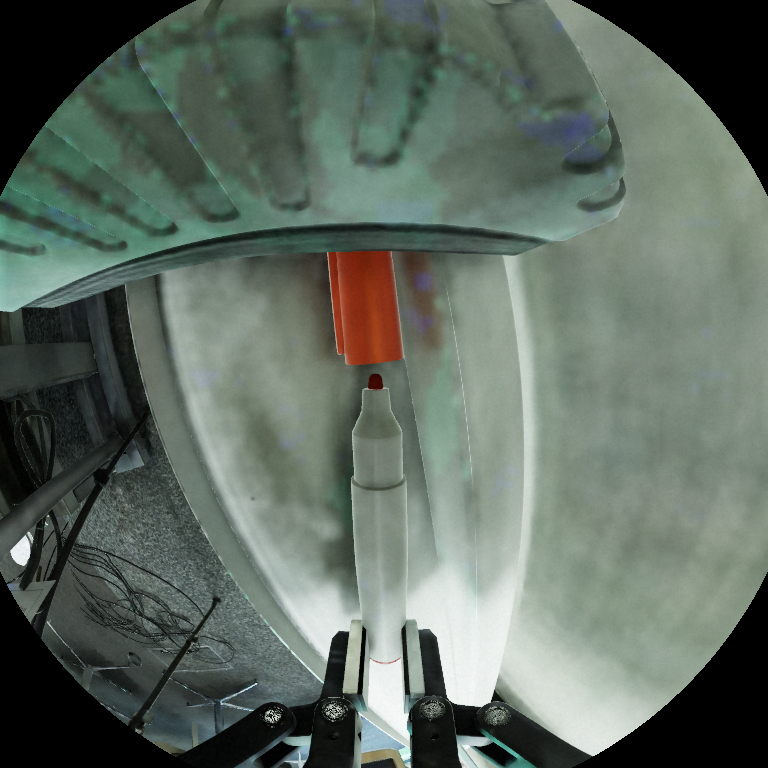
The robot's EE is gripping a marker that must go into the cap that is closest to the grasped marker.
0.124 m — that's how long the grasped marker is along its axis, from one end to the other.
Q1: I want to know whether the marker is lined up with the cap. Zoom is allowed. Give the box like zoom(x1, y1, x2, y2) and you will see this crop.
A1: zoom(320, 330, 460, 470)
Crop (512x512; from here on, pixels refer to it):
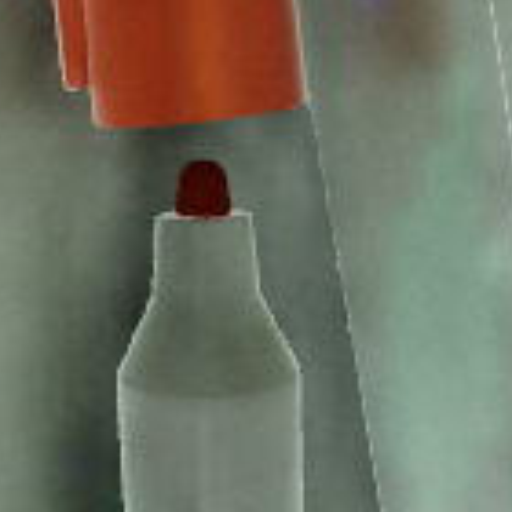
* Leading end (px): [202, 159]
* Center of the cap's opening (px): [200, 111]
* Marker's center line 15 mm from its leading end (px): [207, 359]
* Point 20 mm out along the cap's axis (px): [227, 366]
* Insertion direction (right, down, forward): [-0.10, -0.98, -0.17]
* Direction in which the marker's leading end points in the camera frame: [-0.02, -0.99, -0.11]
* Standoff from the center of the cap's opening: 3 mm
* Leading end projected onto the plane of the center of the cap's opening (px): [197, 114]
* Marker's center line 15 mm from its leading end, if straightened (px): [223, 354]
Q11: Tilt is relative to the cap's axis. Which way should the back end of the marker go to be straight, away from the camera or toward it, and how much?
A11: Away from the camera, 4 degrees.
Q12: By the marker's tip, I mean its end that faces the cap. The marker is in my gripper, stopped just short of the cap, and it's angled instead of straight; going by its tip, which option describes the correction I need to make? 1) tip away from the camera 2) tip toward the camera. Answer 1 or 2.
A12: 2
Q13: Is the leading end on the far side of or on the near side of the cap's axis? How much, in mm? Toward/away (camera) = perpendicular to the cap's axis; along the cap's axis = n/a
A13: Hard to tell from this view: probably between 12 mm to the near side and 1 mm to the far side. I'd look again from closer, or from another side.
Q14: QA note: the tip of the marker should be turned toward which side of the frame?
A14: Left
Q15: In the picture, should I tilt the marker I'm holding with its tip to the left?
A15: Yes
